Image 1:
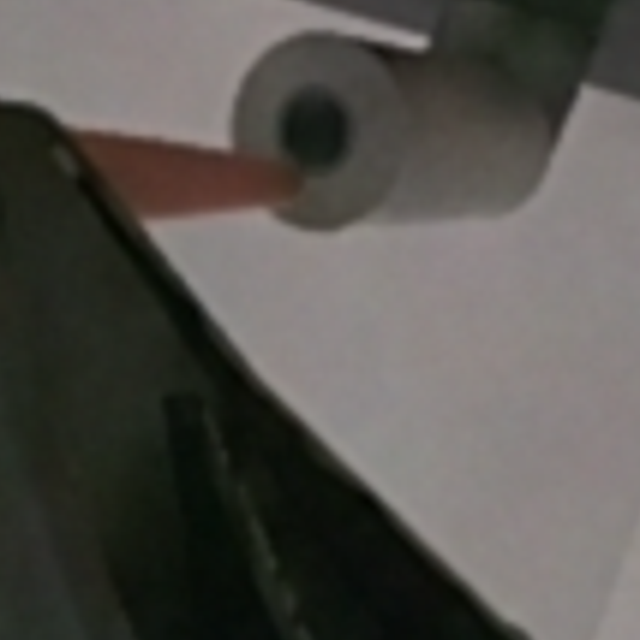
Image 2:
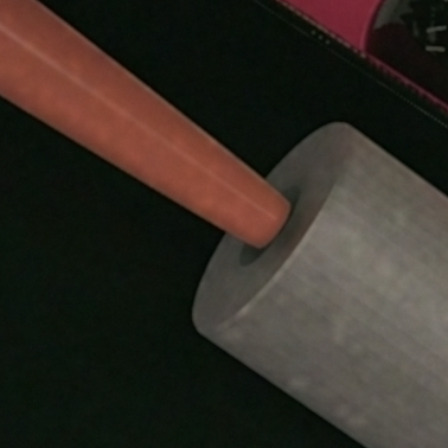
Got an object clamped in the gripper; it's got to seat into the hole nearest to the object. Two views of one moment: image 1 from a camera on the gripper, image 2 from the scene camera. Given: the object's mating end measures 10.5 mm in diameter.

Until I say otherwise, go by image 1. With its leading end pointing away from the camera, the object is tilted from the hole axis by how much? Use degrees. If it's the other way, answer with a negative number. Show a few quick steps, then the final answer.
If it were straight, the object would be seen about 30° from end-on
It's seen about 30° from end-on
Its back end leans 30 - 30 = 0°
Answer: 0
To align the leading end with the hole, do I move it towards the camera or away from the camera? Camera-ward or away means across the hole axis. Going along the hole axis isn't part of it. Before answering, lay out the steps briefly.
Image 1: leading end at [289, 183], hole at [313, 130]
Image 2: leading end at [280, 230], hole at [269, 225]
Let g be the gap along the axis, d the offset away from image 1's camera, and s the offset downward in image 1
s ≈ 7.6 mm
In image 1 it looks 3.2 mm out along the axis: 0.48 g + 0.88 d - 0.04 s = 3.2
In image 2 it looks -1.2 mm out along the axis: 0.96 g - 0.12 d - 0.24 s = -1.2
Solving: g = 1.1 mm, d = 3.4 mm
Answer: Towards
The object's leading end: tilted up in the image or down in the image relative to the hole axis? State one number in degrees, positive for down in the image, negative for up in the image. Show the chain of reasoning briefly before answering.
Leading end at [289, 183]
30 mm back along its center line: [166, 180]
If it were straight, that would be at [167, 183]
The difference has a component of 3.4 px up in the image
At about 8.13 px/mm, that's 3.4 / 8.13 = 0.4 mm
Its back end leans asin(0.4 / 30) = 1° that way, so its leading end points down in the image
Answer: 1
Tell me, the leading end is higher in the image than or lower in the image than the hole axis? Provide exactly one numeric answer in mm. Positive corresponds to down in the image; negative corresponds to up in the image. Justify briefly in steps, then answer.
Leading end at [289, 183], hole at [313, 130]
Gap along the axis ≈ 1.0 mm
Pushed straight in, it lands at [292, 183]
Its miss has a component of 53.3 px down in the image
Scale that way ≈ 6.98 px/mm
Offset = 53.3 / 6.98 = 7.6 mm
Answer: 7.6
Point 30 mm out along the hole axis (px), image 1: [195, 122]
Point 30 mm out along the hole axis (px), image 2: [55, 72]
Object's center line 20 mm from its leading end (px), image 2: [134, 128]
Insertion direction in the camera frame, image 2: [0.75, 0.55, 0.37]
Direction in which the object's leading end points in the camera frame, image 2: [0.76, 0.54, 0.36]
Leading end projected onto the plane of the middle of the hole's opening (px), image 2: [287, 234]
